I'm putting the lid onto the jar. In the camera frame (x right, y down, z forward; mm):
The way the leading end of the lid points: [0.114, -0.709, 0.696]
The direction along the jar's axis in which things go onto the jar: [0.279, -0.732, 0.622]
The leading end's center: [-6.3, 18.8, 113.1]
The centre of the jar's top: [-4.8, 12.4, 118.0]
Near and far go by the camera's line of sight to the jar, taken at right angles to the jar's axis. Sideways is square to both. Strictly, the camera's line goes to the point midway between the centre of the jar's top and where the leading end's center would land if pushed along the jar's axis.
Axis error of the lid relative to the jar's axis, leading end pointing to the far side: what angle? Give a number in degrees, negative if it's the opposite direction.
6

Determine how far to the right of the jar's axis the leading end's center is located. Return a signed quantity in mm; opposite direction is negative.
0.8

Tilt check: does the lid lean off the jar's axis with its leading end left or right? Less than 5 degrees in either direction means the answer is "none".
left
